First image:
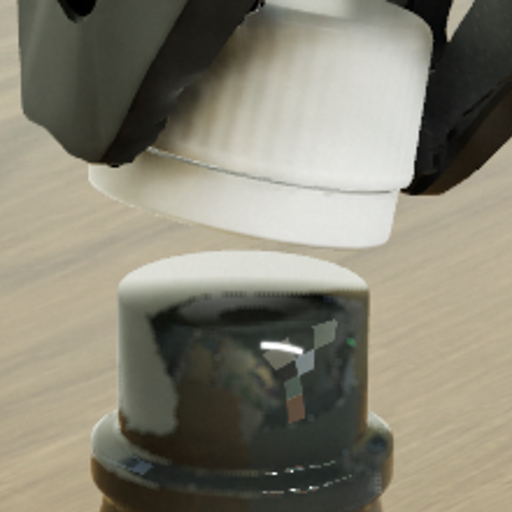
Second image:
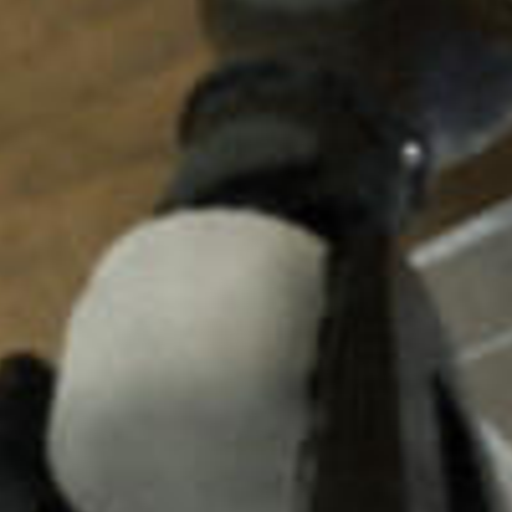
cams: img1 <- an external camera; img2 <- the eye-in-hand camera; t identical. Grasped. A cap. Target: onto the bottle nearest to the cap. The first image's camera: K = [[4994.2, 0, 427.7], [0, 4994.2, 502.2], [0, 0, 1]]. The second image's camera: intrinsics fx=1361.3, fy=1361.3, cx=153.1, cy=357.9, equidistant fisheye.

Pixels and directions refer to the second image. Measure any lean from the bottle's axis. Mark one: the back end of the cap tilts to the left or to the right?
right
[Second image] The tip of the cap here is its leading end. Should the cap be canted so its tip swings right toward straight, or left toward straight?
Right
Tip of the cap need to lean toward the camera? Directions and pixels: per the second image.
Yes
